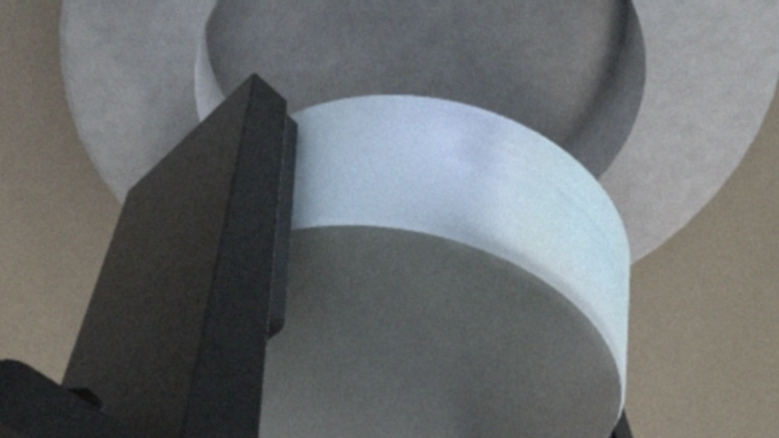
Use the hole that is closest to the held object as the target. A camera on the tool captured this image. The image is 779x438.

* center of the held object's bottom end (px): (414, 260)
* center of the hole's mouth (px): (418, 101)
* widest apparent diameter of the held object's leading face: 420 px
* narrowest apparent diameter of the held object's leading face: 287 px
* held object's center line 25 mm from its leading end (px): (390, 379)
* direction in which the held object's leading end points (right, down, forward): [0.18, -0.74, 0.64]
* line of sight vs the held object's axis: 47 degrees
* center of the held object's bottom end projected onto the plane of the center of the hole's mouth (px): (412, 204)
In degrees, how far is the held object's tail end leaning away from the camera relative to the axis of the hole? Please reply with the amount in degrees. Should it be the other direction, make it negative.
0
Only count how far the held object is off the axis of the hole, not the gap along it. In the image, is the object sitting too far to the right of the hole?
No
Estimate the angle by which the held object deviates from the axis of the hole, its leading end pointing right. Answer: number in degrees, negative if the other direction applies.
10
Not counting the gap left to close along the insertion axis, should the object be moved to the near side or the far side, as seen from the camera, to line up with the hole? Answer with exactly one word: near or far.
near
